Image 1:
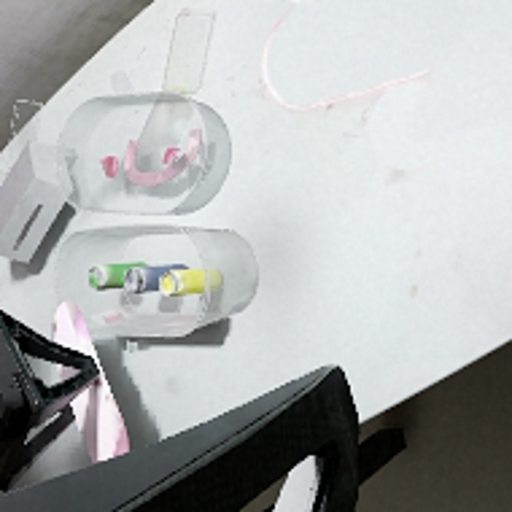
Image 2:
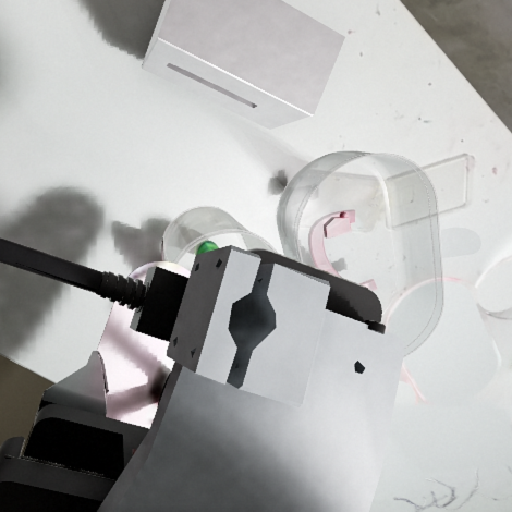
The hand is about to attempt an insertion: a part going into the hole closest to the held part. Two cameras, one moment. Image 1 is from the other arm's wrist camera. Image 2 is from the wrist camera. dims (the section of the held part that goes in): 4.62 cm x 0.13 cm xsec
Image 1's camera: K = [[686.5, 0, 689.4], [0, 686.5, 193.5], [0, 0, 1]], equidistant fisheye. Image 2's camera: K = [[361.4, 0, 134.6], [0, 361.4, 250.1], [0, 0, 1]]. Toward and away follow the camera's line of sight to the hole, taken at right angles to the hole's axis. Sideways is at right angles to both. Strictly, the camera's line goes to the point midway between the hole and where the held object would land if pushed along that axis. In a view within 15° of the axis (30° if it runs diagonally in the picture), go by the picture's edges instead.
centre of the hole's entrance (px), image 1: (27, 227)
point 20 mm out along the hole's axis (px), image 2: (198, 124)
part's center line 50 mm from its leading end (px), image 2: (143, 350)
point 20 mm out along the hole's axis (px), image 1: (31, 247)
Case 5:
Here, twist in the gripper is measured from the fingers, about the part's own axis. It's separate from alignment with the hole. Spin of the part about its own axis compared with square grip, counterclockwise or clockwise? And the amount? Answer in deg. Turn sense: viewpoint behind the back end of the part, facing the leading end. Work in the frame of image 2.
clockwise, 2.0°
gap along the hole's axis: 90.9 mm
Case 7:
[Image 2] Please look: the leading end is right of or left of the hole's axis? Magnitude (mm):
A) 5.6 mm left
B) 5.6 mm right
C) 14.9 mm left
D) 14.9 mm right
D
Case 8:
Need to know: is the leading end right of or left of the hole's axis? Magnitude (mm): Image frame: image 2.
right, 14.9 mm
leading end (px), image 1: (58, 308)
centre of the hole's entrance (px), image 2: (213, 86)
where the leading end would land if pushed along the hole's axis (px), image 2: (240, 96)
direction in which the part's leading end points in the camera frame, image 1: [-0.69, -0.67, 0.28]
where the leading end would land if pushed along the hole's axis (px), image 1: (32, 213)
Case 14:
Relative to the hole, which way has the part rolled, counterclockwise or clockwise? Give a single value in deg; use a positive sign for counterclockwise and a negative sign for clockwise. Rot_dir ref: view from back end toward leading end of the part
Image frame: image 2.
+1.0
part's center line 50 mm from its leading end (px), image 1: (78, 368)
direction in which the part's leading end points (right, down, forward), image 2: [0.34, -0.94, -0.07]
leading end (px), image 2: (175, 263)
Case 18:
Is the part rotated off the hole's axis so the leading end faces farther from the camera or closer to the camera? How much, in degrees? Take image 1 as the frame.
farther, 1.0°
